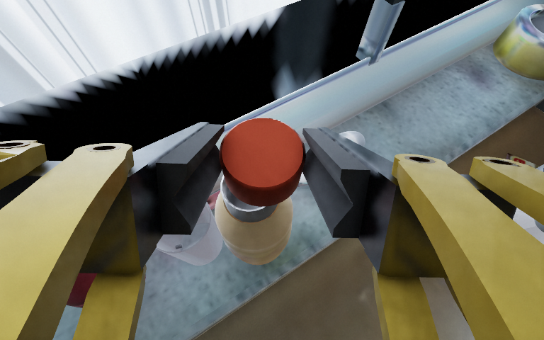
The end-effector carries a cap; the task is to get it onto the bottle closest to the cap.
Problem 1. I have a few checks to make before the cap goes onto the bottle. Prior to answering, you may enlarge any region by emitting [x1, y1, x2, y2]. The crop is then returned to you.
[200, 140, 370, 310]
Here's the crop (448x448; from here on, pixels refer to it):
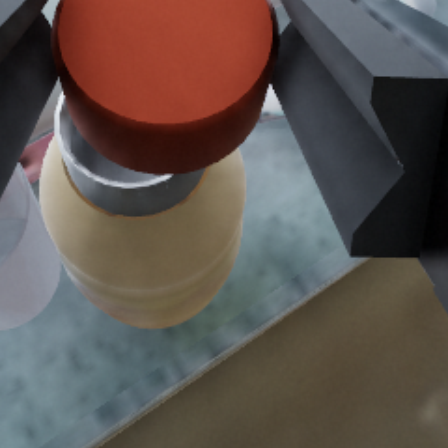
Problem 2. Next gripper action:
Move the cap 7.7 mm left and 3.2 mm farther from the camera. Then guide it straight on.
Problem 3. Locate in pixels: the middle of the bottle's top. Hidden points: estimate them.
(132, 116)
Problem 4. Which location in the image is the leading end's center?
(165, 79)
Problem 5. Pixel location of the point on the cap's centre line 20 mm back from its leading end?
(166, 26)
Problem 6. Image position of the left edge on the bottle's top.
(53, 124)
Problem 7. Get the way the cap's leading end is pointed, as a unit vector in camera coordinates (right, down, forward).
[-0.03, 0.46, 0.88]
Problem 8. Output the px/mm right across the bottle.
4.4
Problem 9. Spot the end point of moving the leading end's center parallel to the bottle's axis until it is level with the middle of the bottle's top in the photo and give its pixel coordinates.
(167, 126)
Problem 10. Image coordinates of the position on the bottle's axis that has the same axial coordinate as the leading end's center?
(126, 69)
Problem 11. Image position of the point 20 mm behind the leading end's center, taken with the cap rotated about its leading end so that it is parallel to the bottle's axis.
(163, 25)
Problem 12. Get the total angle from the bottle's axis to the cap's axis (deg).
1°
